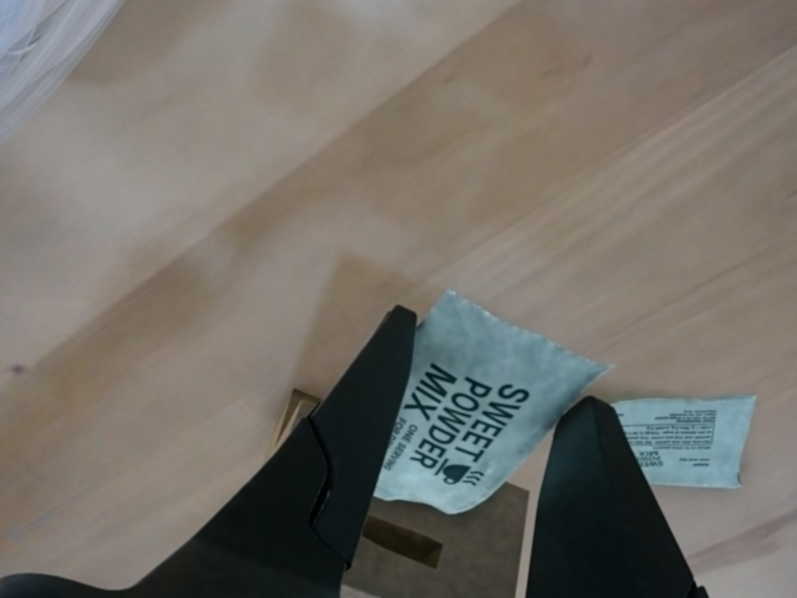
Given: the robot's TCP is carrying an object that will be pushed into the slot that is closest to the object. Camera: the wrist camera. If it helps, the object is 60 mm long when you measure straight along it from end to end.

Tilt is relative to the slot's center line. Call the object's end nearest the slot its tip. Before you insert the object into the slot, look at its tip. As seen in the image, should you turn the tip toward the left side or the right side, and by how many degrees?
The right side, 6.1 degrees

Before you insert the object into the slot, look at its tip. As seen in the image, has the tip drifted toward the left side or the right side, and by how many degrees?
The left side, 6.1 degrees

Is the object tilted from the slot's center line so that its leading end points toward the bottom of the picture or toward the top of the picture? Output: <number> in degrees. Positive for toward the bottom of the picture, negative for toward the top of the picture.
6.8

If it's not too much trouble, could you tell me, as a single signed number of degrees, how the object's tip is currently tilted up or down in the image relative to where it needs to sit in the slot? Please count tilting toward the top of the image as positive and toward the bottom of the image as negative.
-6.8°

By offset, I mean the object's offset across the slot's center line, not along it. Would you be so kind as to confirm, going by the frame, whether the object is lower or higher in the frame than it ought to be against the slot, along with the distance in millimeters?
Higher, 3.0 mm

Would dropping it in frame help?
Yes

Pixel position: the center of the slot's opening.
(373, 529)

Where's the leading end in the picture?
(379, 491)

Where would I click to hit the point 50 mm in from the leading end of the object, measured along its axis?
(504, 364)

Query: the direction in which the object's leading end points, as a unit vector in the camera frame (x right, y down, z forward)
[-0.43, 0.60, 0.67]

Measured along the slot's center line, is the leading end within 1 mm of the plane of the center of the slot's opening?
no

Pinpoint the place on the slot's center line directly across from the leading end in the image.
(397, 507)

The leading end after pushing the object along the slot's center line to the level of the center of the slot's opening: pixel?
(357, 514)
